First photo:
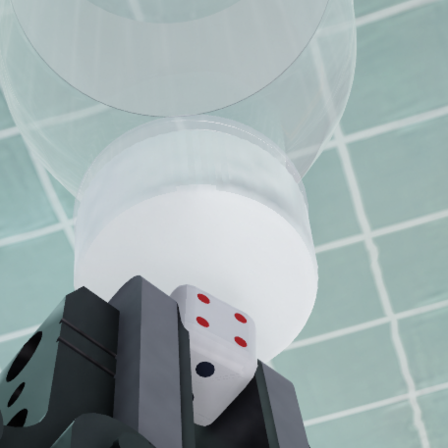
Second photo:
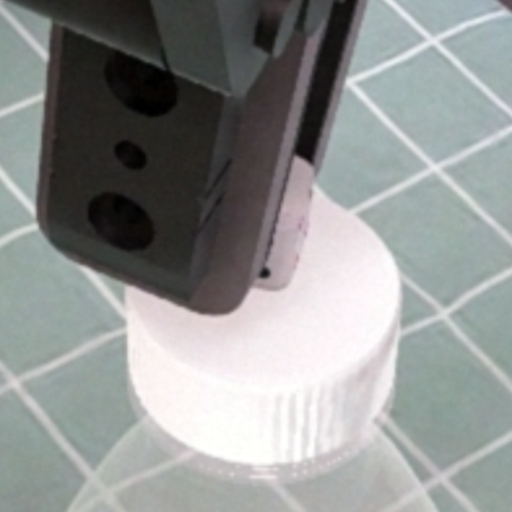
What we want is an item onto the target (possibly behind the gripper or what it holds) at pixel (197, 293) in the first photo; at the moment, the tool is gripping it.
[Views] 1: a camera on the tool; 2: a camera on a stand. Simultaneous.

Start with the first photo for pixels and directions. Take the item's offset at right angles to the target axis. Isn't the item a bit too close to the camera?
No
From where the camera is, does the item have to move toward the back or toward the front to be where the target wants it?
front
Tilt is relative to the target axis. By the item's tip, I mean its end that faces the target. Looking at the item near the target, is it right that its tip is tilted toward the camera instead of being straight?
No
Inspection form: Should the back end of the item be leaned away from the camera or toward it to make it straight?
The back end should be leaned 5° away from the camera.
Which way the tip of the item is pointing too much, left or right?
It points too much to the right.
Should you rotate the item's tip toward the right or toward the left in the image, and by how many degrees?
Toward the left, 4°
